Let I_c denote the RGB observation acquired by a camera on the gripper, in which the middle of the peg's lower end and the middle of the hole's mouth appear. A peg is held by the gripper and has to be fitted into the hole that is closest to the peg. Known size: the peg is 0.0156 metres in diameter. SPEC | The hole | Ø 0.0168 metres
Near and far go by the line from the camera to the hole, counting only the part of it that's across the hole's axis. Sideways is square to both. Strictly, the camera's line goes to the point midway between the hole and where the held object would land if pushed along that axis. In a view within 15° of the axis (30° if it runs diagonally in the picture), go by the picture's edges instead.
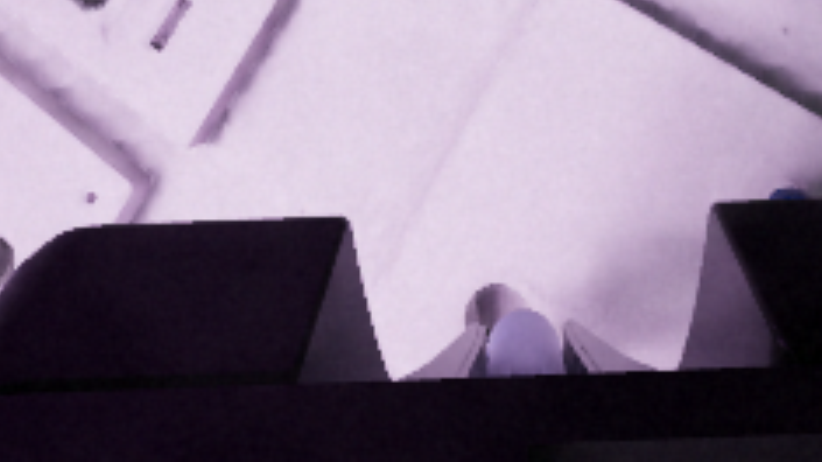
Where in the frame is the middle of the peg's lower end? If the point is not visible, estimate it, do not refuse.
[524, 351]
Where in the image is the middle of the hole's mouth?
[498, 323]
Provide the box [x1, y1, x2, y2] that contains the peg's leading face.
[487, 308, 561, 396]
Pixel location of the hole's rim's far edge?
[485, 359]
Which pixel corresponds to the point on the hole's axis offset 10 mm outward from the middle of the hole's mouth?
[491, 340]
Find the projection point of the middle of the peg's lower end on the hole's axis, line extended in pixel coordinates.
[479, 368]
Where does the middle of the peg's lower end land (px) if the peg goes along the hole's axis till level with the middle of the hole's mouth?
[538, 308]
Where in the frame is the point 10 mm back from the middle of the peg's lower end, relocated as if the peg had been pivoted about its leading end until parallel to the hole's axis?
[517, 374]
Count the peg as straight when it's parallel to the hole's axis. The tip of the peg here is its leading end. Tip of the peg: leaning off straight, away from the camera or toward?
Away
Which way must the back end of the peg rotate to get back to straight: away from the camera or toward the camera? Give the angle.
Away from the camera, 11°
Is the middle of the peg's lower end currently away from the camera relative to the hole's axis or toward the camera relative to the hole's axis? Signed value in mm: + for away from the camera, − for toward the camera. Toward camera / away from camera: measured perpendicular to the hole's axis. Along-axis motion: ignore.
-7
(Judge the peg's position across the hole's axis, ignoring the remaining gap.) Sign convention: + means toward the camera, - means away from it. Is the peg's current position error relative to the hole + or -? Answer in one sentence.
The error is +.
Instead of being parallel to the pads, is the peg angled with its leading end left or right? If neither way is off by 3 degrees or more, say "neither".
neither
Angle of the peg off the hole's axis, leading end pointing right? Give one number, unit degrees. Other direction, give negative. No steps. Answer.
-5
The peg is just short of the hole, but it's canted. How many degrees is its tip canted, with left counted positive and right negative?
+5°
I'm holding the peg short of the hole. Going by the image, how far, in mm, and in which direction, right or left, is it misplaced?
7 mm, right
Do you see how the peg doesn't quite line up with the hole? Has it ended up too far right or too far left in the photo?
It's ended up too far right.
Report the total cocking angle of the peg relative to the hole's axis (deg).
12 degrees
